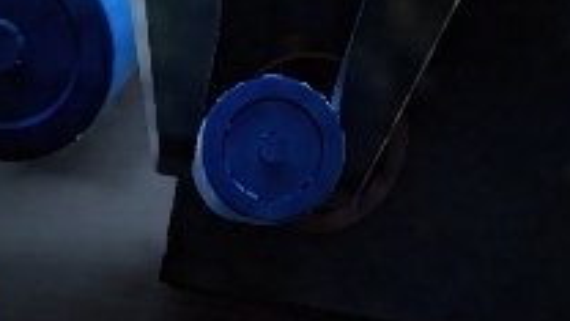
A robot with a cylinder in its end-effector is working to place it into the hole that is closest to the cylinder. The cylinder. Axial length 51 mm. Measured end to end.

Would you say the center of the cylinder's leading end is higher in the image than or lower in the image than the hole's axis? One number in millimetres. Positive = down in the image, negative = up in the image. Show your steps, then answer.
Leading end at [254, 161], hole at [309, 133]
Gap along the axis ≈ 17.2 mm
Pushed straight in, it lands at [259, 162]
Its miss has a component of 28.9 px down in the image
Scale that way ≈ 8.33 px/mm
Offset = 28.9 / 8.33 = 3.5 mm
Answer: +3.5
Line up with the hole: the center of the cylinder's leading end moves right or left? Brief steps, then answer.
Leading end at [254, 161], hole at [309, 133]
Gap along the axis ≈ 17.2 mm
Pushed straight in, it lands at [259, 162]
Its miss has a component of 49.7 px left
Scale that way ≈ 8.31 px/mm
Offset = 49.7 / 8.31 = 6.0 mm
Answer: right
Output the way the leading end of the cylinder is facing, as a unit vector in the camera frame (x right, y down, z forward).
[-0.04, -0.02, 1.00]
